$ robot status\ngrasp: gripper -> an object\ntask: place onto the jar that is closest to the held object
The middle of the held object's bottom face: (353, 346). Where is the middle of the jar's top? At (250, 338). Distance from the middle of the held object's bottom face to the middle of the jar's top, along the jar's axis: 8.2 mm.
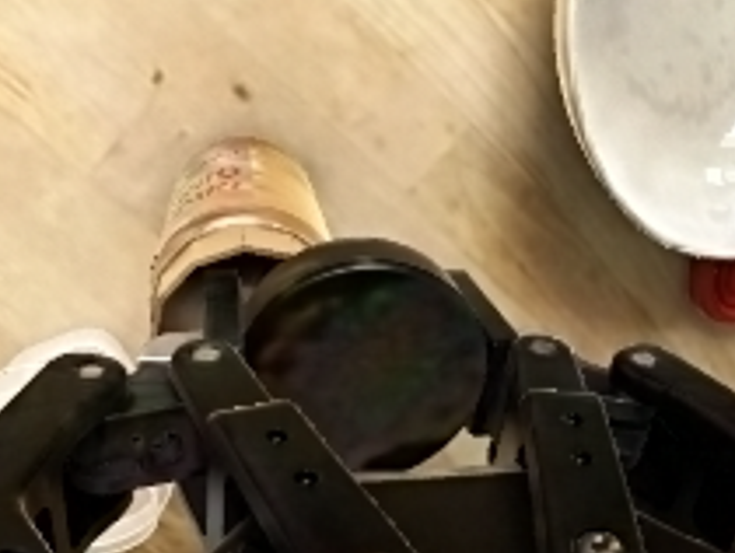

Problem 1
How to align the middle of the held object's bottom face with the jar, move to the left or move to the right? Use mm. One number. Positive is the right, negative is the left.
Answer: -20
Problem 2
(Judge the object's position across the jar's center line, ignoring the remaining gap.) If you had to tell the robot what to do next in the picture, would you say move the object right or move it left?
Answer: I'd say move it left.
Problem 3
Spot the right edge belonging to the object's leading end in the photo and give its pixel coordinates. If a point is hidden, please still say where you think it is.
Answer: (468, 319)
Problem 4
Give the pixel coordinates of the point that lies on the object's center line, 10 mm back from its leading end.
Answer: (361, 372)
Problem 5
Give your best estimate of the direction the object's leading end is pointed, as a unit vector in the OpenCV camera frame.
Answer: [0.00, -0.29, 0.96]
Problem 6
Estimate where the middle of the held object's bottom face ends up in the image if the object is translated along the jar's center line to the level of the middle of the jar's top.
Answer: (347, 328)
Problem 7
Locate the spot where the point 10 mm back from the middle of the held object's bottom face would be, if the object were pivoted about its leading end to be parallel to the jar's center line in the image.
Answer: (362, 371)
